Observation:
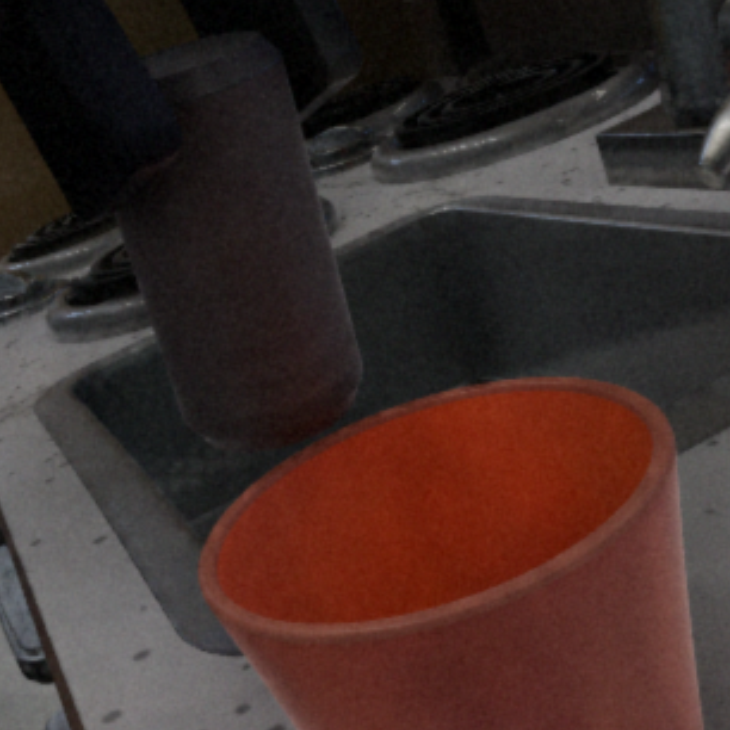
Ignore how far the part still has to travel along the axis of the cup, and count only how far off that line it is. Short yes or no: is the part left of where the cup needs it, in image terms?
Yes
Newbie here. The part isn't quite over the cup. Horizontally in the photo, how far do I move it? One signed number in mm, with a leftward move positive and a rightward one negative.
-14.0 mm
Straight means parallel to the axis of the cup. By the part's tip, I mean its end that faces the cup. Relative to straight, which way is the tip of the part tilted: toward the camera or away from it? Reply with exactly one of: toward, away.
away
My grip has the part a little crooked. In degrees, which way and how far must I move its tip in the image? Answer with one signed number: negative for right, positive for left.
-5.2°
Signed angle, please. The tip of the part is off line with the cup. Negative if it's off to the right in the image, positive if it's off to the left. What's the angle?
5.2°
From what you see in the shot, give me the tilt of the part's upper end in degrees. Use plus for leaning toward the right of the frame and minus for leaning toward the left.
5.2°
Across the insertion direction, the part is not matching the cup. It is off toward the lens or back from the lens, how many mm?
Back from the lens, 36.0 mm.
